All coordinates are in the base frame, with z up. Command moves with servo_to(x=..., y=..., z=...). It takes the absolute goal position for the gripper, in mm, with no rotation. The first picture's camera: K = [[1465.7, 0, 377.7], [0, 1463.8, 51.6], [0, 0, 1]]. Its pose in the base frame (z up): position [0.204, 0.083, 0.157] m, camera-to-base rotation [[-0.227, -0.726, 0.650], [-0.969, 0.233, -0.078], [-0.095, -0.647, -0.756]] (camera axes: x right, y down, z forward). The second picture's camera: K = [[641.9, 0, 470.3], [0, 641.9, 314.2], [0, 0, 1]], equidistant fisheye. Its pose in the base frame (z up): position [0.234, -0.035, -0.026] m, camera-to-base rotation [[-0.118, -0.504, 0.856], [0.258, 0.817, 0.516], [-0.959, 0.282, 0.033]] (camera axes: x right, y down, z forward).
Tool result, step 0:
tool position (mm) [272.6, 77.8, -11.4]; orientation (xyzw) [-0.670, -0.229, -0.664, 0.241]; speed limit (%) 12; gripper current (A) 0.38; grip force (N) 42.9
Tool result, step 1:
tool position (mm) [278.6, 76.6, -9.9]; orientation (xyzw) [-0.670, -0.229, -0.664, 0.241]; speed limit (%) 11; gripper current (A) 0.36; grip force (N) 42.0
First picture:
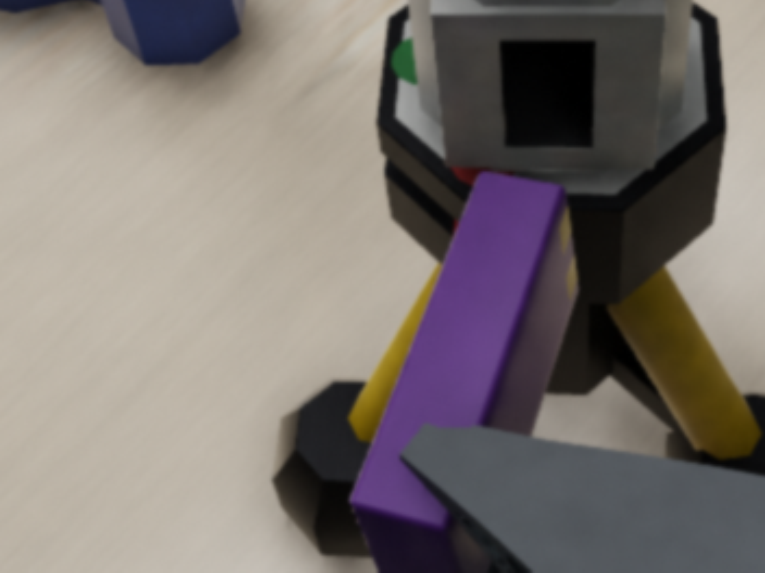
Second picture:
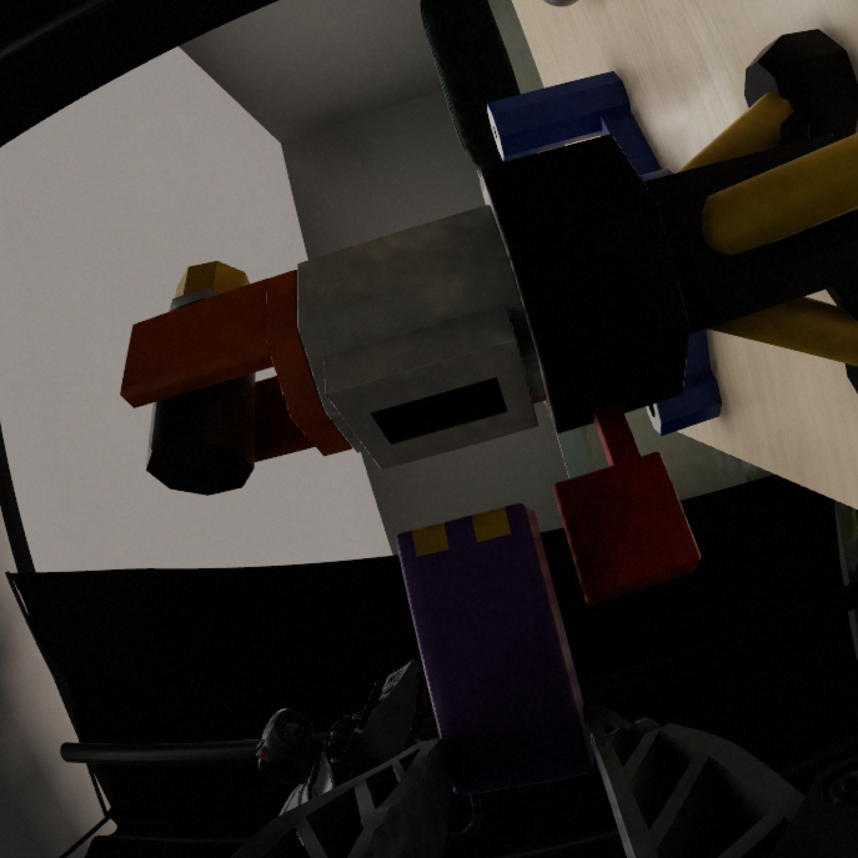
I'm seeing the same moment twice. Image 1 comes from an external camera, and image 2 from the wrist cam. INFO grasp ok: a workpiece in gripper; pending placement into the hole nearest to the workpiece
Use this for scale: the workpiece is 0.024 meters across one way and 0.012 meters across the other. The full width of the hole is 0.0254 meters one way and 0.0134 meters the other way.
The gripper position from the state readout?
[278.6, 76.6, -9.9]
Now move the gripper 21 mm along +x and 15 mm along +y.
servo_to(x=299.6, y=91.6, z=-9.9)
